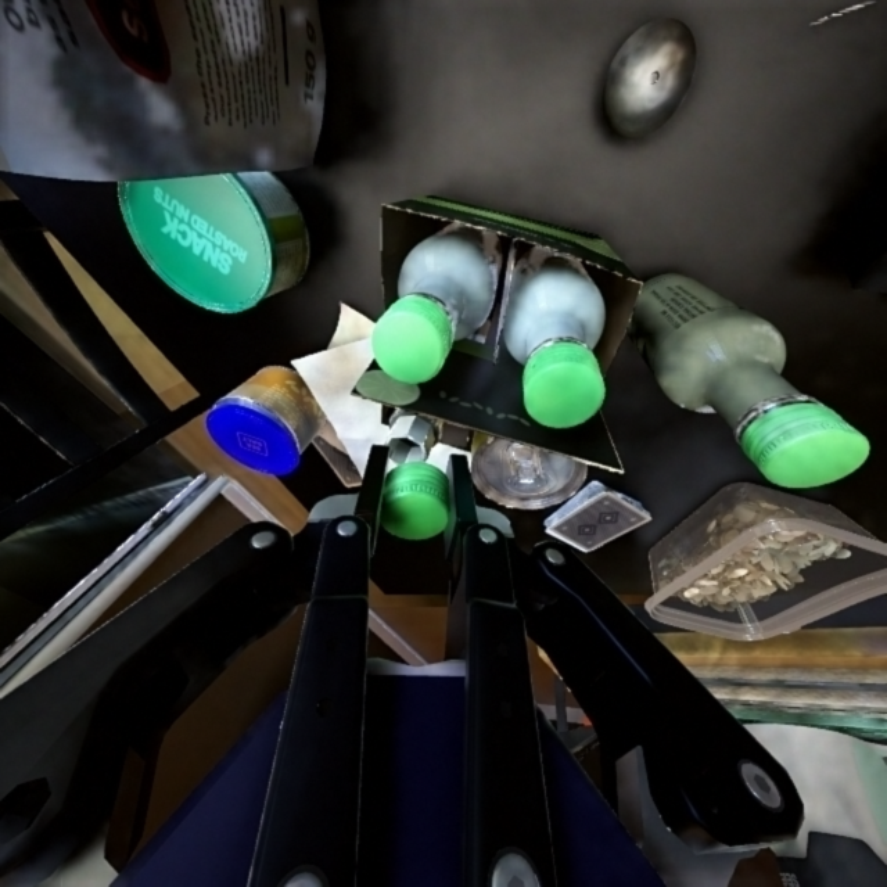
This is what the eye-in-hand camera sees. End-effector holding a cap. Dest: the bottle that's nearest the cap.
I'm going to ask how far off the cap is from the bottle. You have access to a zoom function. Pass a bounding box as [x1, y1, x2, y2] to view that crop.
[340, 390, 510, 560]
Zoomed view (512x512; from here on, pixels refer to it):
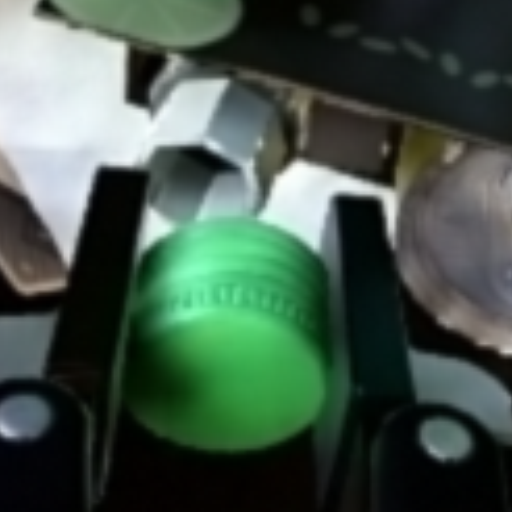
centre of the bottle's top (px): (196, 188)
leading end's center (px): (231, 285)
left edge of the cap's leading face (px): (134, 262)
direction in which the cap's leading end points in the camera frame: [-0.03, -0.60, 0.80]
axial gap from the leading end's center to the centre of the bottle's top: 16.7 mm
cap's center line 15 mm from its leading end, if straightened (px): (198, 377)
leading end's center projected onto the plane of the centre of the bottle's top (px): (262, 200)
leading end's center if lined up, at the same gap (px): (159, 271)
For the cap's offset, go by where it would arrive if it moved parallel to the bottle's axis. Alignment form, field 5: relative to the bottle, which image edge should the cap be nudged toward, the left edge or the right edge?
Left edge
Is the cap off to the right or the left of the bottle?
It's off to the right.
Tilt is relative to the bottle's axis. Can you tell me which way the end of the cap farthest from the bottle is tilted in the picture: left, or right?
Right
